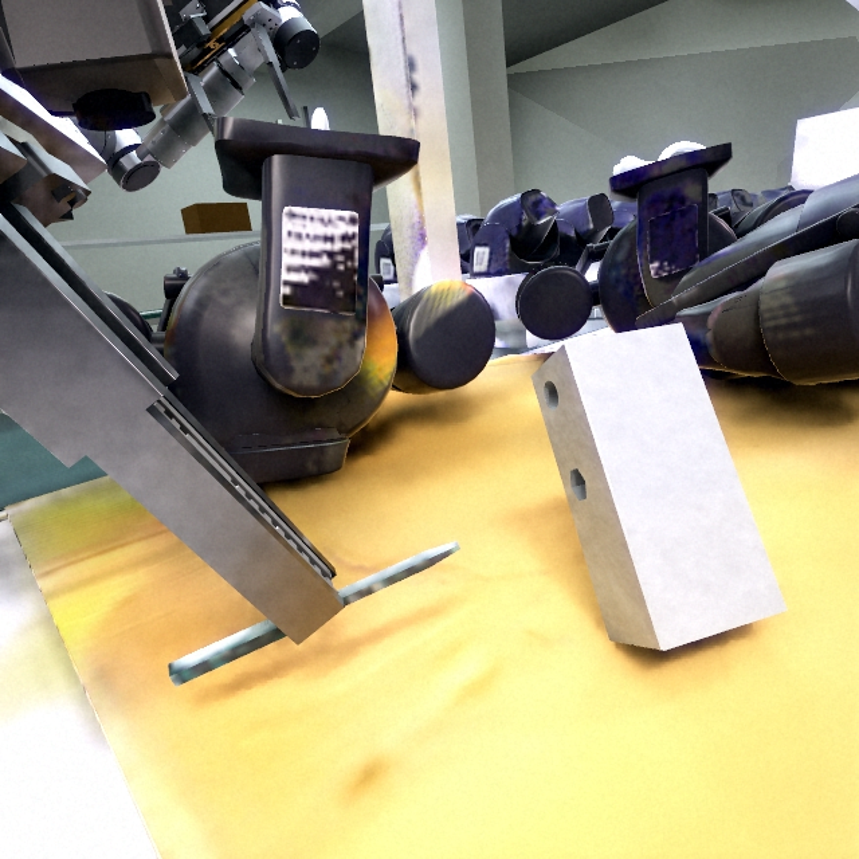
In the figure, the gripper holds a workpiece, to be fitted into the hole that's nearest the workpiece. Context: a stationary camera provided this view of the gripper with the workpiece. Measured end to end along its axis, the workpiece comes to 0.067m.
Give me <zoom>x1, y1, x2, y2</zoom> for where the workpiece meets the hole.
<zoom>290, 330, 620, 660</zoom>
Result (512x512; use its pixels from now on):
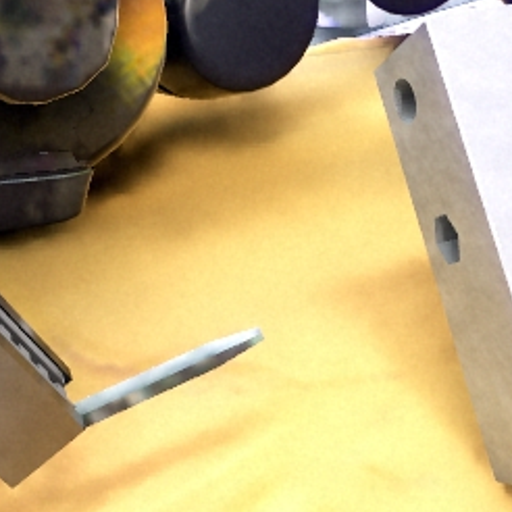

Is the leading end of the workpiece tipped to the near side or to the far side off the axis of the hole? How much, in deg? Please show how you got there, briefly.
If it were straight, the workpiece would be seen about 76° from end-on
It's seen about 83° from end-on
Its back end leans 83 - 76 = 7° to the far side, so its leading end points to the near side
So: Near side, 7°

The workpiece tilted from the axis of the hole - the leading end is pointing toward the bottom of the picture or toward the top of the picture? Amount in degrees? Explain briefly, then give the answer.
Leading end at (261, 333)
20 mm back along its center line: (137, 389)
If it were straight, that would be at (130, 365)
The difference has a component of 25.9 px toward the bottom of the picture
At about 7.06 px/mm, that's 25.9 / 7.06 = 3.7 mm
Its back end leans asin(3.7 / 20) = 11° that way, so its leading end points toward the top of the picture
So: Up, 11°
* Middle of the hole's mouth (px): (446, 239)
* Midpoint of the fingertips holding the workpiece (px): (38, 420)
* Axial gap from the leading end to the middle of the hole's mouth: 32.7 mm
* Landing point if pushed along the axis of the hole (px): (455, 285)
